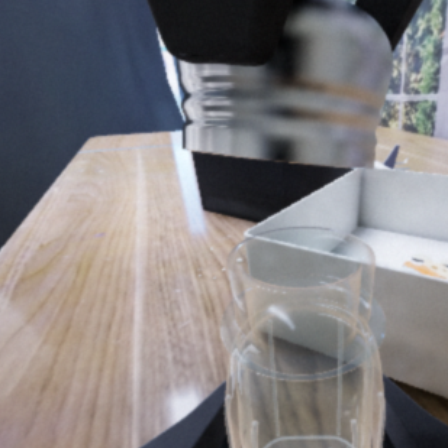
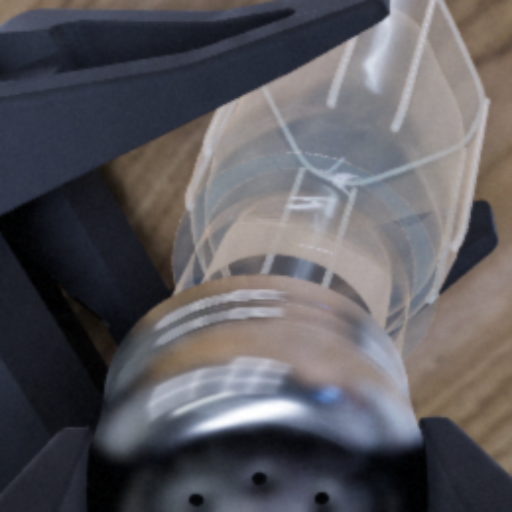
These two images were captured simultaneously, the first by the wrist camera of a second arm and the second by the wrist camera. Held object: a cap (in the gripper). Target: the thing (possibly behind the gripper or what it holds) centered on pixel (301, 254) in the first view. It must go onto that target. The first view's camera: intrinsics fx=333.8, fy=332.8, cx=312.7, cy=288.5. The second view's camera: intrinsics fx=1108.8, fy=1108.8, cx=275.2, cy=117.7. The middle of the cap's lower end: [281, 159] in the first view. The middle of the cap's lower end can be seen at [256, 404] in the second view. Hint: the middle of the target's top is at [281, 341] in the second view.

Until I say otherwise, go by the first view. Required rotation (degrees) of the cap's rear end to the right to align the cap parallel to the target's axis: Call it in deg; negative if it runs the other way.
-7.1
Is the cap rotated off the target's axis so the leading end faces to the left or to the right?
left
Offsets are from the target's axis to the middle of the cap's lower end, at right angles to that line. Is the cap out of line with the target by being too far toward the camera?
No
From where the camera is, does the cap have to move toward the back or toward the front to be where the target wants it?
front
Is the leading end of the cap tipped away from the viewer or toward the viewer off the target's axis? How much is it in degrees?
10.5° toward
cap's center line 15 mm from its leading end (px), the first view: [287, 61]
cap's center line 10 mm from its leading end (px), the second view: [258, 466]
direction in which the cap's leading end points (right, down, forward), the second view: [-0.03, -0.40, 0.92]
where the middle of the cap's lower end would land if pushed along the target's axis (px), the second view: [287, 315]
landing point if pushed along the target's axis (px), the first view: [286, 249]
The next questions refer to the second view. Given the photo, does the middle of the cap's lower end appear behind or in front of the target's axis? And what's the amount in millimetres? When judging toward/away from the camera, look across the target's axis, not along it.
4 mm in front
